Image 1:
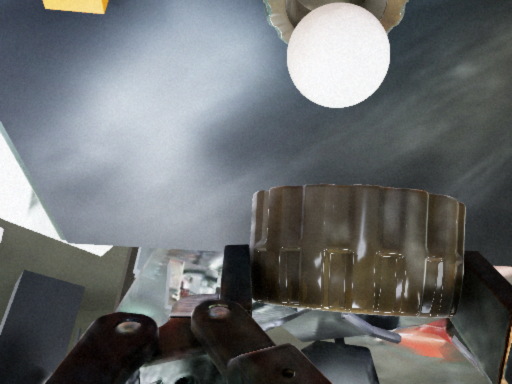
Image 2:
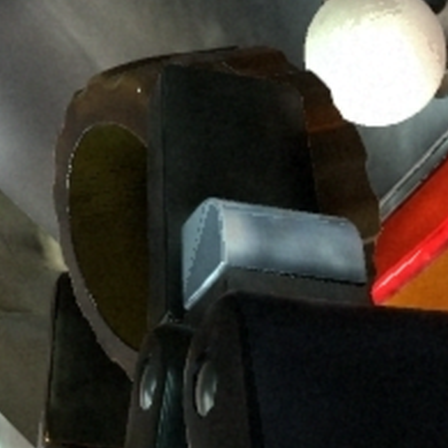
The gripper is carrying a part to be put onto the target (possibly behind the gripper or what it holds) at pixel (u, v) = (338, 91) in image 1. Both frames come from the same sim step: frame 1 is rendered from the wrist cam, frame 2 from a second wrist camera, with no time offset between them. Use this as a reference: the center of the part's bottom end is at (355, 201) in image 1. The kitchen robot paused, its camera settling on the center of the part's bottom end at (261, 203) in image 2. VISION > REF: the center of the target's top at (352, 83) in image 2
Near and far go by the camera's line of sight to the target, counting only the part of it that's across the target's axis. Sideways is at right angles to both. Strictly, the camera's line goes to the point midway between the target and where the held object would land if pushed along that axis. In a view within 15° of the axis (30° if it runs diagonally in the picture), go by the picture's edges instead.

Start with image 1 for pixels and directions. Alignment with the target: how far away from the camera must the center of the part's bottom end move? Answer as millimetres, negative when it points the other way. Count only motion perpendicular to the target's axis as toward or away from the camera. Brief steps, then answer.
Image 1: leading end at (355, 201), target at (338, 91)
Image 2: leading end at (261, 203), target at (352, 83)
Let g be the gap along the axis, d the offset away from image 1's camera, and s the offset to the right in image 1
s ≈ 5.0 mm
In image 1 it looks 32.3 mm out along the axis: 0.7 g + 0.72 d - 0.01 s = 32.3
In image 2 it looks 1.2 mm across the axis (right is positive): -0.98 d + 0.19 s = 1.2
Solving: g = 46.5 mm, d = -0.3 mm
Answer: 0.3
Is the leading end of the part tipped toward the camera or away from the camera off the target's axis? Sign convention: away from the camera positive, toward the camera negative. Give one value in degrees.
-26
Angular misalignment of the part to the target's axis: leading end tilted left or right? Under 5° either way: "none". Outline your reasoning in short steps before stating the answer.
Leading end at (355, 201)
30 mm back along its center line: (350, 303)
If it were straight, that would be at (357, 293)
The difference has a component of 6.4 px left
At about 3.65 px/mm, that's 6.4 / 3.65 = 1.8 mm
Its back end leans asin(1.8 / 30) = 3° that way, so its leading end points right
Answer: none
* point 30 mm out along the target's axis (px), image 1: (338, 158)
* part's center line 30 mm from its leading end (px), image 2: (129, 238)
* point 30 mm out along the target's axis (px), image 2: (303, 143)
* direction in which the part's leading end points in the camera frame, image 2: [0.86, -0.13, 0.50]
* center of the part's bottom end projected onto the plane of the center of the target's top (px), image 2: (345, 99)
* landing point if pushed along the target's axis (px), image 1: (352, 90)
